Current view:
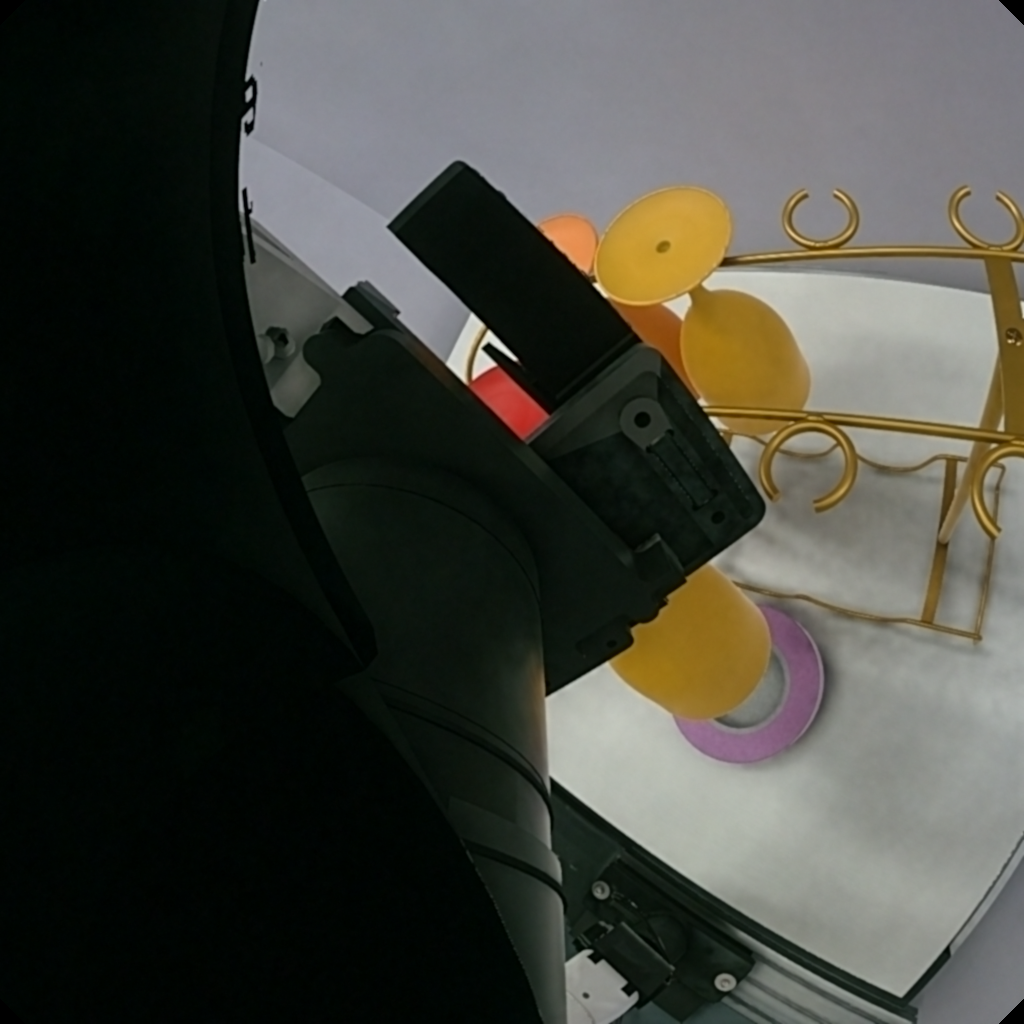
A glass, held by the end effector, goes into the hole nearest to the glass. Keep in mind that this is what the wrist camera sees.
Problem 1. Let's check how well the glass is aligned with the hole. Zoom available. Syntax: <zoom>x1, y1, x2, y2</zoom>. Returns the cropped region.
<zoom>600, 470, 940, 810</zoom>
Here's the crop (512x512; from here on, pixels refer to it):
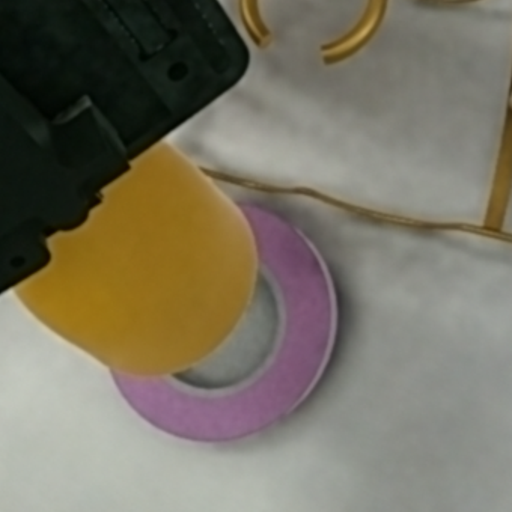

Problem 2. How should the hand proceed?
Tilt the glass's tail end 4° right and 16° toward the bottom of the picture, pivoting on its leading end. Shift the glass 24.1 mm left and 15.2 mm toward the bottom of the picture. Then slide it straight in.
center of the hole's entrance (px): [212, 321]
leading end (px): [159, 276]
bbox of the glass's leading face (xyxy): [71, 183, 256, 377]
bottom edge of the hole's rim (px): [216, 389]
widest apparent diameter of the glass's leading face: 207 px
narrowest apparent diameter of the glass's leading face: 170 px
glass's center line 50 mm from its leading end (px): [103, 231]
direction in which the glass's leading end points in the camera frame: [0.68, 0.53, 0.51]

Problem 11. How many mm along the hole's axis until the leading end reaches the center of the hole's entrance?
Unclear when looking along the axis: probably 145 to 193 mm. A side view would settle it.
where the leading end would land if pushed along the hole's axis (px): [247, 291]
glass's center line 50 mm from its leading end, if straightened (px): [112, 268]
